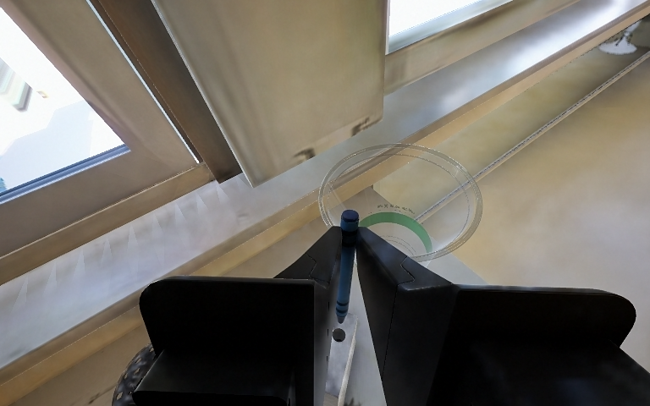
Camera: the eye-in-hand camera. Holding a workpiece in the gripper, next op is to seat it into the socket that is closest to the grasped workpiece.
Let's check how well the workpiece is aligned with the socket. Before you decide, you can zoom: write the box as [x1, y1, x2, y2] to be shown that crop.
[290, 250, 390, 350]
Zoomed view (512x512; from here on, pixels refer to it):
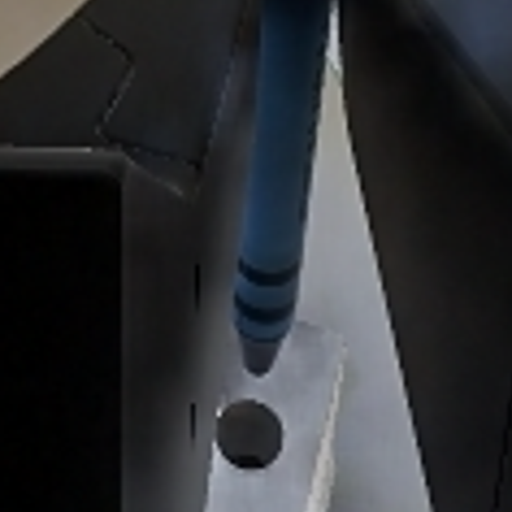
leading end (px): [257, 364]
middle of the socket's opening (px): [249, 434]
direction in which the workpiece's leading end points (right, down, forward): [-0.01, 0.82, 0.57]
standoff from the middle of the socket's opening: 12 mm
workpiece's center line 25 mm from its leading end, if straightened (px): [268, 239]
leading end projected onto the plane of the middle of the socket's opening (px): [253, 414]
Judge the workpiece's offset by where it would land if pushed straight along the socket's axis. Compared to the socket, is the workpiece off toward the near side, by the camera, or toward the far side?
Toward the far side, 3 mm.
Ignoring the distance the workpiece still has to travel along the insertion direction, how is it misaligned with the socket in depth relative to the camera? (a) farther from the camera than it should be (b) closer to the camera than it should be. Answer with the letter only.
a
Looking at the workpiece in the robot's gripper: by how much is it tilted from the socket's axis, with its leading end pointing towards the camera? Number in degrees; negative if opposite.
-1.2
